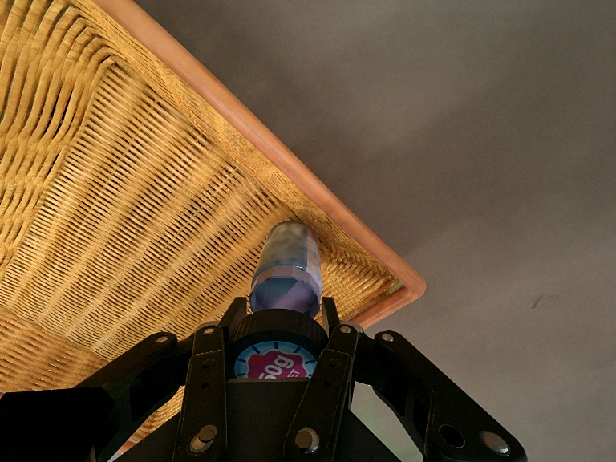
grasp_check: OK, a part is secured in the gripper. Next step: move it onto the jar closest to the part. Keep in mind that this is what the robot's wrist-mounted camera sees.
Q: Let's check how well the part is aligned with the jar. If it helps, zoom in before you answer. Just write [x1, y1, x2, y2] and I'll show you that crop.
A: [170, 210, 350, 390]
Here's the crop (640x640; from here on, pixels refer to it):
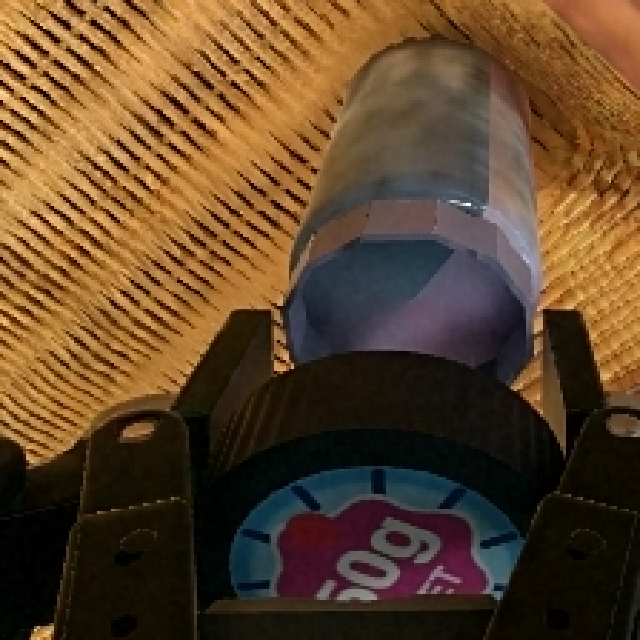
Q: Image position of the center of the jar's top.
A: (408, 334)
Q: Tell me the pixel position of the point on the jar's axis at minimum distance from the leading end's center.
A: (388, 484)
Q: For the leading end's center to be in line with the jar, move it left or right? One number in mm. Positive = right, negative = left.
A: -0.4
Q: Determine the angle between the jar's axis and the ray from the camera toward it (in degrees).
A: 45°
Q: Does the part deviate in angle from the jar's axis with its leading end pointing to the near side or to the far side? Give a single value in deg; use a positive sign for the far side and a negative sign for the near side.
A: 4
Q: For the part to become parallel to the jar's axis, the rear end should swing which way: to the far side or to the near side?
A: far side
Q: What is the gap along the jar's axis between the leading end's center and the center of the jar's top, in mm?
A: 29.6 mm
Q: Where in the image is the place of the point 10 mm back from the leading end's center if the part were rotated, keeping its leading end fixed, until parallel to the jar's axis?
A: (381, 553)
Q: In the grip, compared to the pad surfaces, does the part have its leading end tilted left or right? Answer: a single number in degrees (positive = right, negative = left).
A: 1
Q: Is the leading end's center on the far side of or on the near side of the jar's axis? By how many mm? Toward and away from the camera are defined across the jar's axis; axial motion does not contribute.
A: far side, 0.5 mm
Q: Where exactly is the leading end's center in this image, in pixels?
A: (390, 486)
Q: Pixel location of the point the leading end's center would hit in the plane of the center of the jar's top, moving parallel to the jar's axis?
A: (410, 337)
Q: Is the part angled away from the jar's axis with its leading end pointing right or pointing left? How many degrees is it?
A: left, 1°
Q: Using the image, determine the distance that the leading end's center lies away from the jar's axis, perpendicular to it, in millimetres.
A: 0.6 mm
